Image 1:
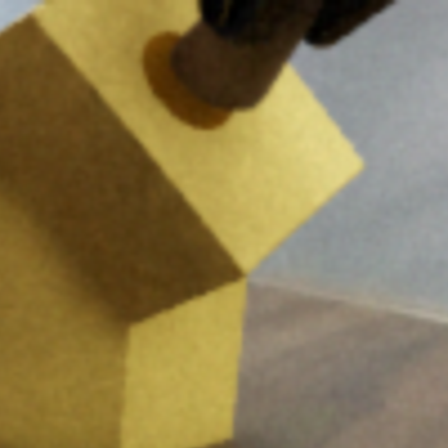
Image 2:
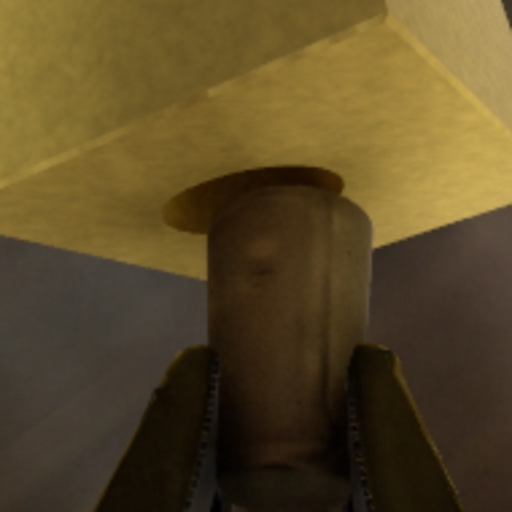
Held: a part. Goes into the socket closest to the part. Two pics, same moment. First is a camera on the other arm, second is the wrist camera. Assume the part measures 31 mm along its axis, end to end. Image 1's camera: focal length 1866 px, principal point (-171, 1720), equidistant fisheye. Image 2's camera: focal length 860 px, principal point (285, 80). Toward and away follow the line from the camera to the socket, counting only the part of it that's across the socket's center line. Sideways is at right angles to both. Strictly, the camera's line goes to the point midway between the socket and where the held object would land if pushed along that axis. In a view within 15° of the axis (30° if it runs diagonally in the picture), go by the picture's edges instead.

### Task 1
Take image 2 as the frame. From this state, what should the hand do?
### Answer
Swing the part's rear end 10.7° to the right and 15.5° away from the viewer, pivoting on its leading end. Move the part 3.9 mm to the left. Then push it straight in.

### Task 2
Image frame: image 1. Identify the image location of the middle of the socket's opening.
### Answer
(188, 80)

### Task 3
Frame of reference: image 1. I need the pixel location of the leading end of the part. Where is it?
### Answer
(217, 74)

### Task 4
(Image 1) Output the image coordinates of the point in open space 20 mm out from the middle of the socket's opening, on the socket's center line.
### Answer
(257, 45)

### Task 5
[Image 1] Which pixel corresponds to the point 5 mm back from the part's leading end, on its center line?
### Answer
(228, 60)

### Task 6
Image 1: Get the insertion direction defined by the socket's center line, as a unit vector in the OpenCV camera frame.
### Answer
[-0.52, -0.27, 0.81]

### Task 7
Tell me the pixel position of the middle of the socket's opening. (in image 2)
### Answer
(253, 202)

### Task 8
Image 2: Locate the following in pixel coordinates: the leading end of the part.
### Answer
(290, 230)

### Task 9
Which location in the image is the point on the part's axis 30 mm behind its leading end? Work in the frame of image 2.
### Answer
(284, 483)

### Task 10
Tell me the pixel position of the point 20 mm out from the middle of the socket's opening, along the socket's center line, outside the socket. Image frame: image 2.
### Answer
(281, 363)

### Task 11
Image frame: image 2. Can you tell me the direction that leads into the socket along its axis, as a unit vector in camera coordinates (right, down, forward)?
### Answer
[-0.18, -0.88, 0.44]

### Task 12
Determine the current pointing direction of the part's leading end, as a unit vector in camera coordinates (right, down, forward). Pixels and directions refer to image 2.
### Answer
[0.02, -0.75, 0.66]

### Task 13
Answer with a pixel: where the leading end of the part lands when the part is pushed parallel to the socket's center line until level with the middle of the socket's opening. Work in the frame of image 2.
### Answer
(283, 197)

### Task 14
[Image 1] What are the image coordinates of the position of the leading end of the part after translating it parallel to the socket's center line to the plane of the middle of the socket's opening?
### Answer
(202, 82)

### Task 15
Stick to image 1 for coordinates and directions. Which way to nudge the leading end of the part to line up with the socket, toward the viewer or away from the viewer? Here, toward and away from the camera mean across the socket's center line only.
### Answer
toward

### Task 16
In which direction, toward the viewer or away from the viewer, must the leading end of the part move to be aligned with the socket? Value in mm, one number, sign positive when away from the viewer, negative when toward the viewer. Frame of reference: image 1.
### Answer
-3.6
